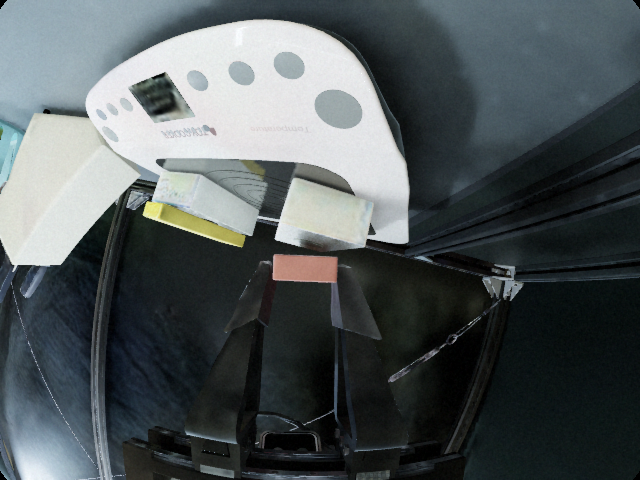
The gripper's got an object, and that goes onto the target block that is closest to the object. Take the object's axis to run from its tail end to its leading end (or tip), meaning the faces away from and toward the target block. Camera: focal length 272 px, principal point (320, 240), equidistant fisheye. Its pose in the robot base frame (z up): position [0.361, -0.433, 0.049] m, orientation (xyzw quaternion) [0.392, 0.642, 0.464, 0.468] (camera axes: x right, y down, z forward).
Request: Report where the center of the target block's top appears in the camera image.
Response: (308, 244)
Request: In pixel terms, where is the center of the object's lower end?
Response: (305, 254)
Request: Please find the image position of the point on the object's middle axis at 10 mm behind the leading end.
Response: (305, 274)
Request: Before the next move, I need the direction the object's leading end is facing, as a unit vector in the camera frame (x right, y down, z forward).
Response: [0.04, -1.00, 0.06]
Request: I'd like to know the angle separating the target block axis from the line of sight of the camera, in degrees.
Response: 84°
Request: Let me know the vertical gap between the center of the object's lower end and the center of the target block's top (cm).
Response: 0.60 cm
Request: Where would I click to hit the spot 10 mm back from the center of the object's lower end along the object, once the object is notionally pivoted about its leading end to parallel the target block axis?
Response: (301, 273)
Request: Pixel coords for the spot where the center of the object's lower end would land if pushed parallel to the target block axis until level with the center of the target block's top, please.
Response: (308, 243)
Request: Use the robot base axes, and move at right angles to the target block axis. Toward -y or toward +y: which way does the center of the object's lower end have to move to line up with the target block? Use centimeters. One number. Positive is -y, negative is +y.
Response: -0.04
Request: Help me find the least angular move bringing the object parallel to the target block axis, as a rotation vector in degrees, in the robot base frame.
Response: [12, -1, 0]
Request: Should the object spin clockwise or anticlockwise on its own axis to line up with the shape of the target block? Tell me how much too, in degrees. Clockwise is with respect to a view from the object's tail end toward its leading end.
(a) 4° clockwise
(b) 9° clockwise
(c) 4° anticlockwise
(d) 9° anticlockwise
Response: b
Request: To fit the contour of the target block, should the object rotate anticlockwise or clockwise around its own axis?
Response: Clockwise
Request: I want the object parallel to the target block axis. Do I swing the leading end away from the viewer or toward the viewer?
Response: Away
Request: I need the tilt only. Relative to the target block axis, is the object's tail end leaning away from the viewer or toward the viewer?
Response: Away
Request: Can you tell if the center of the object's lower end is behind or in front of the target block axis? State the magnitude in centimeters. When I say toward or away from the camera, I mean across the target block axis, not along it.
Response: Hard to tell from this view: probably between 1.40 cm in front and 0.70 cm behind. I'd look again from closer, or from another side.
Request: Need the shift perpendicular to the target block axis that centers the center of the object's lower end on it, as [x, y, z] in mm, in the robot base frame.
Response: [1.9, 0.4, 0.0]
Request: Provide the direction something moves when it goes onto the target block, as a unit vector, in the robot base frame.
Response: [0.00, 0.00, -1.00]
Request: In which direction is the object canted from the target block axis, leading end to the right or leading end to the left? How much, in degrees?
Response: Left, 12°
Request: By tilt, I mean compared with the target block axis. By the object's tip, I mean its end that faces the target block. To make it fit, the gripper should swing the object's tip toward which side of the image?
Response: Right
